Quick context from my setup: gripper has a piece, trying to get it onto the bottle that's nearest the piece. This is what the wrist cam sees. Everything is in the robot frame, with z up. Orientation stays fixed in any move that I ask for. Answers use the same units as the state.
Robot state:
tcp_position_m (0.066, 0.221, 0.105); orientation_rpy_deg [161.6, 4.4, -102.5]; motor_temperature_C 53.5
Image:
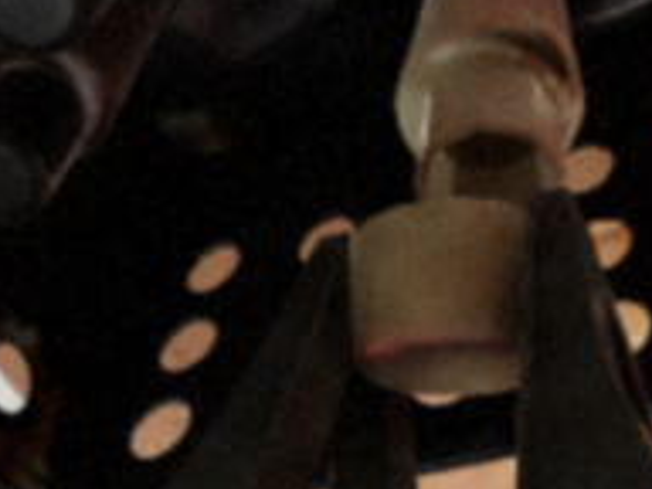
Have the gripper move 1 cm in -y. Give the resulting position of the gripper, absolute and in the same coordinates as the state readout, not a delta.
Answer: (0.066, 0.211, 0.105)

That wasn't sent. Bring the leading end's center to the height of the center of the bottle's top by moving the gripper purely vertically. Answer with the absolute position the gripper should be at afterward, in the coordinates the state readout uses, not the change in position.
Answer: (0.066, 0.221, 0.092)
